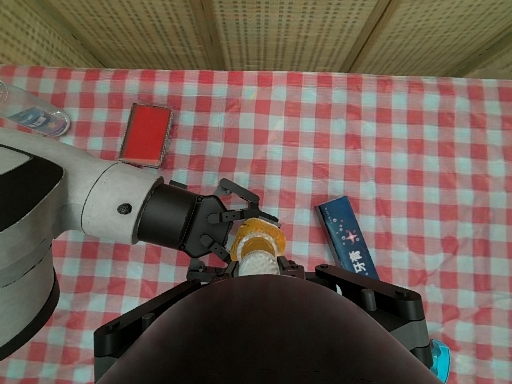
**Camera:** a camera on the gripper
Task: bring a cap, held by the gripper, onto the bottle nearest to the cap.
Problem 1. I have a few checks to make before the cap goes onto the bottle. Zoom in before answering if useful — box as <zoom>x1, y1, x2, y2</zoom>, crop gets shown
<zoom>210, 220, 310, 320</zoom>
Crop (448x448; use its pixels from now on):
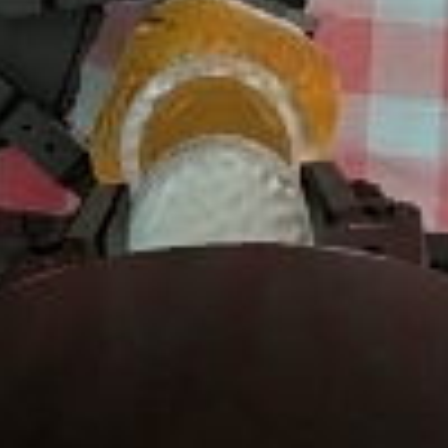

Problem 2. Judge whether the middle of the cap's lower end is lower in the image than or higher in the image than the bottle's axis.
Lower

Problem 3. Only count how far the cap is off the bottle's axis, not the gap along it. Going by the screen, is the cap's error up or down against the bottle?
The error is down on the screen.

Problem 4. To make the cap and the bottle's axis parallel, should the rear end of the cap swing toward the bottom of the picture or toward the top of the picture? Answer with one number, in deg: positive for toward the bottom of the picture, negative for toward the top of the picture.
-5
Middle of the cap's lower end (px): x=219, y=222
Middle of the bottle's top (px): x=214, y=163
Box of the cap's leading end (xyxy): [131, 133, 307, 311]
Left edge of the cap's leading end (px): x=131, y=222
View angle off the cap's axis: 20 degrees
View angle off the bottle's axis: 12 degrees
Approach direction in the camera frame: [0.02, 0.12, 0.99]
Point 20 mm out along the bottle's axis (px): x=214, y=186
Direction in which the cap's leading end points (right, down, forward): [0.00, 0.04, 1.00]
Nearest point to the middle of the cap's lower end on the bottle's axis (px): x=214, y=165
